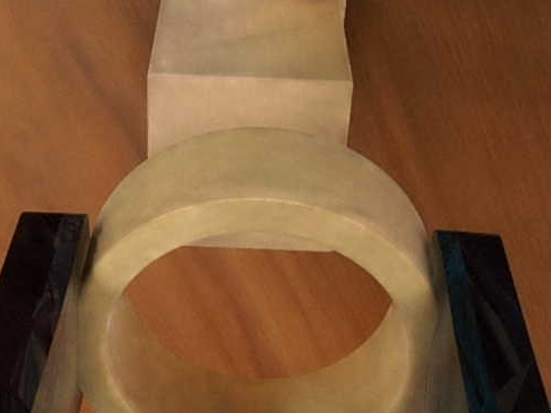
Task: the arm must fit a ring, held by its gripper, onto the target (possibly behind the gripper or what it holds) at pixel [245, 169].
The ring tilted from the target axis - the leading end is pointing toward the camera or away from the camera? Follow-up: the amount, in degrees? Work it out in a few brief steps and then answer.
If it were straight, the ring would be seen about 37° from end-on
It's seen about 37° from end-on
Its tail end leans 37 - 37 = 0°
Final answer: 0 degrees
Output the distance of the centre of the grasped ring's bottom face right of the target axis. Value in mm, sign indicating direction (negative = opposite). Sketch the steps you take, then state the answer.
Leading end at (258, 273), target at (245, 169)
Gap along the axis ≈ 28.8 mm
Pushed straight on, it lands at (258, 151)
Its miss has a component of 12.7 px right
Scale that way ≈ 7.04 px/mm
Offset = 12.7 / 7.04 = 1.8 mm
Final answer: 1.8
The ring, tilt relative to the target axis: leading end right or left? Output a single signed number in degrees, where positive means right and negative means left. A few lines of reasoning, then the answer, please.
Leading end at (258, 273)
10 mm back along its center line: (256, 327)
If it were straight, that would be at (258, 327)
The difference has a component of 2.1 px left
At about 9.01 px/mm, that's 2.1 / 9.01 = 0.2 mm
Its tail end leans asin(0.2 / 10) = 1° that way, so its leading end points right
Final answer: 1
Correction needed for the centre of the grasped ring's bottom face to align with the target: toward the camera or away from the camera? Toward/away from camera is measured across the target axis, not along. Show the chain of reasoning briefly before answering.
Leading end at (258, 273), target at (245, 169)
Gap along the axis ≈ 28.8 mm
Pushed straight on, it lands at (258, 151)
Its miss has a component of 18.2 px toward the camera
Scale that way ≈ 6.05 px/mm
Offset = 18.2 / 6.05 = 3.0 mm
Final answer: Away
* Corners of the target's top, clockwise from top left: (145, 75), (355, 82), (336, 254), (147, 246)
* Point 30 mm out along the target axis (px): (243, 299)
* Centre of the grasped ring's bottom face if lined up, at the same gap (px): (243, 293)
